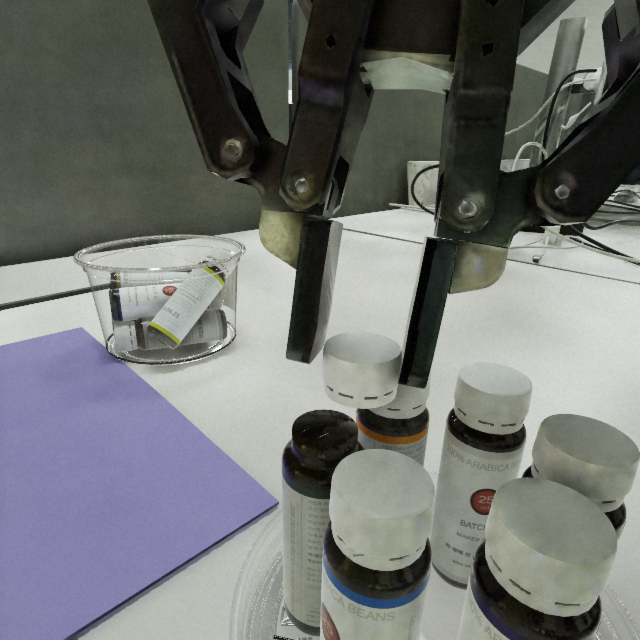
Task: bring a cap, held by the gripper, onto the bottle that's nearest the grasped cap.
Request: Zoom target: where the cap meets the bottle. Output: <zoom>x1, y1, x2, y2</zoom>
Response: <zoom>170, 280, 420, 530</zoom>
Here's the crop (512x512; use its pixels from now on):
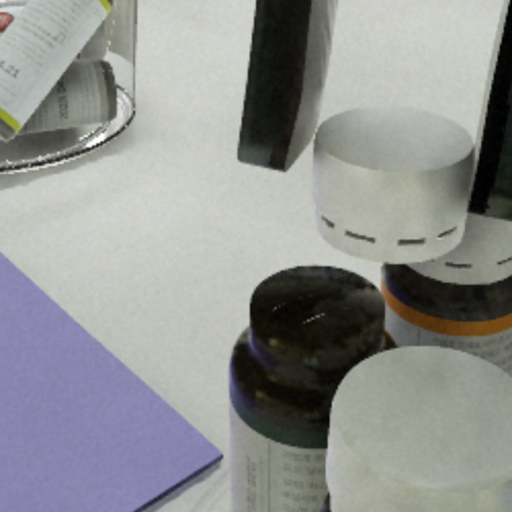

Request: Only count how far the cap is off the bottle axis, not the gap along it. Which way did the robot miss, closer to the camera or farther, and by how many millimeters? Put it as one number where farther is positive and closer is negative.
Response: +8 mm

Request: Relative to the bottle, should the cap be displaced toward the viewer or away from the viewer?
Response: Toward the viewer
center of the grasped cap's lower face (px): [389, 223]
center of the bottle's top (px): [317, 302]
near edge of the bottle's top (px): [313, 346]
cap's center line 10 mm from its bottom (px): [392, 158]
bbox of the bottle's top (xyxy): [250, 265, 385, 346]
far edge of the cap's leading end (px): [388, 188]
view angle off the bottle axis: 54°
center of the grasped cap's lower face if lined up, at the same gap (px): [319, 251]
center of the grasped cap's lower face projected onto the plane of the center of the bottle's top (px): [386, 272]
